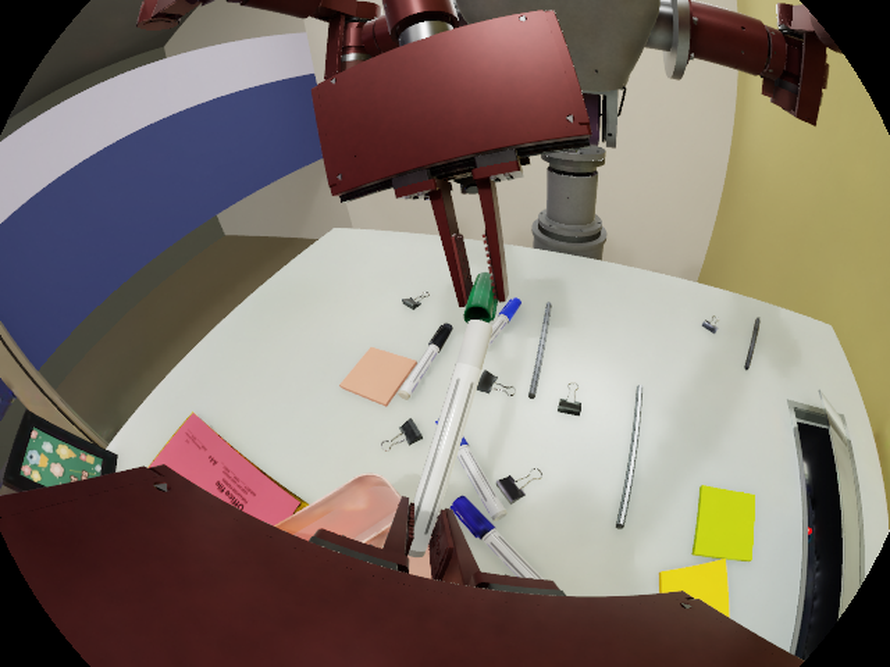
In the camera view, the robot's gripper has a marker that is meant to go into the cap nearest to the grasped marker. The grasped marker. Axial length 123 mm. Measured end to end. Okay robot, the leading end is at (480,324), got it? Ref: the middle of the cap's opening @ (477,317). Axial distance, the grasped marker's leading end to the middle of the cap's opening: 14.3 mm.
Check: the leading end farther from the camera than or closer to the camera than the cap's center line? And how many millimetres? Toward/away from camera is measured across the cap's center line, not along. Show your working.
Leading end at (480,324), cap at (477,317)
Gap along the axis ≈ 14.3 mm
Pushed straight in, it lands at (484,309)
Its miss has a component of 8.9 px closer to the camera
Scale that way ≈ 1.46 px/mm
Offset = 8.9 / 1.46 = 6.1 mm
Answer: Closer, 6.1 mm
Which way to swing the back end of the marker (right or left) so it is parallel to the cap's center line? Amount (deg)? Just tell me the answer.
Right, 3°
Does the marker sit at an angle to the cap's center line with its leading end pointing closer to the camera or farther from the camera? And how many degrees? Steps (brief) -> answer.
If it were straight, the marker would be seen about 37° from end-on
It's seen about 71° from end-on
Its back end leans 71 - 37 = 34° farther from the camera, so its leading end points closer to the camera
Answer: Closer, 34°
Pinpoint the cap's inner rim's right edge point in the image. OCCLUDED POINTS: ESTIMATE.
(489,319)
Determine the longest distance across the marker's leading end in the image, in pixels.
25 px
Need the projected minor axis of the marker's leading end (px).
8 px
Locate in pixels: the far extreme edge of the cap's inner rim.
(475,326)
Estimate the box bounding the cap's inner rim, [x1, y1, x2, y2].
[464, 306, 489, 327]
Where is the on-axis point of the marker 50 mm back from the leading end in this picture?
(453,417)
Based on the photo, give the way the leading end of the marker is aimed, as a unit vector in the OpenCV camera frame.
[0.29, -0.92, 0.28]
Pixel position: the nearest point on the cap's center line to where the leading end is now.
(473,332)
